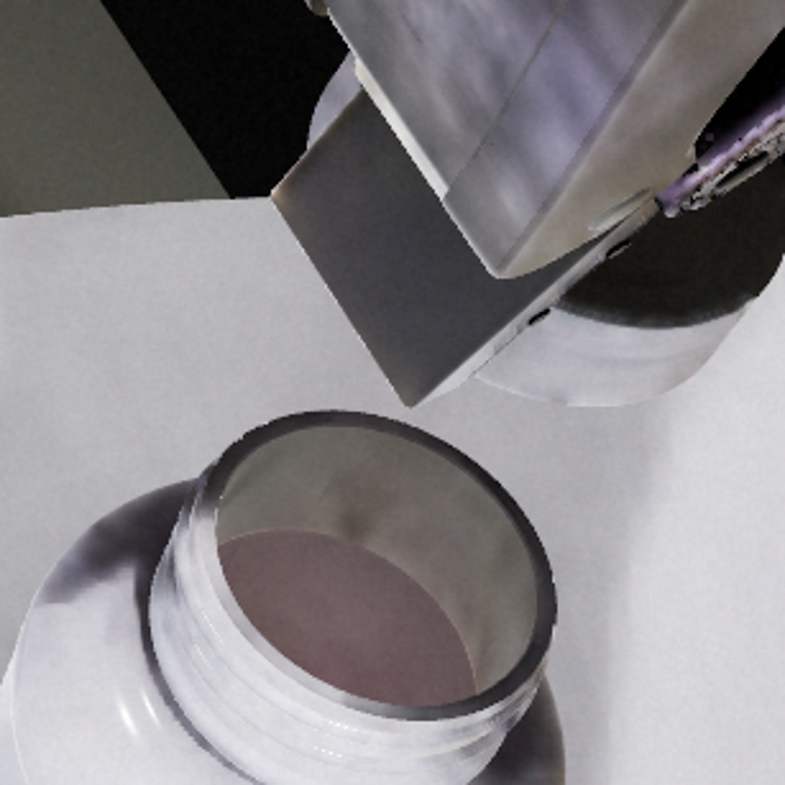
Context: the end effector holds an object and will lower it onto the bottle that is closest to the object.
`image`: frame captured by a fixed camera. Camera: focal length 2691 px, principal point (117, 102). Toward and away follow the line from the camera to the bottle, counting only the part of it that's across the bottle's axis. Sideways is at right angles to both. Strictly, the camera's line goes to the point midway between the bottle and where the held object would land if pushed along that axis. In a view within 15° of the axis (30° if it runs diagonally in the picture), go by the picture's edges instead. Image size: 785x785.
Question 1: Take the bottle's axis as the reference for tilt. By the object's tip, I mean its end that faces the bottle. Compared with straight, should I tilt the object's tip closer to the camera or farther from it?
Closer to the camera.
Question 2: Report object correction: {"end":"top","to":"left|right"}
{"end":"top","to":"left"}
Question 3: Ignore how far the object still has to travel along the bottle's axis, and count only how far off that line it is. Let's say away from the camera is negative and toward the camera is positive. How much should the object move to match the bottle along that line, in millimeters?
+11 mm
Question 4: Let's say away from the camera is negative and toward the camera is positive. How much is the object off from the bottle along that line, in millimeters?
-11 mm
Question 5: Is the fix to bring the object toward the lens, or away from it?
Toward the lens, 11 mm.
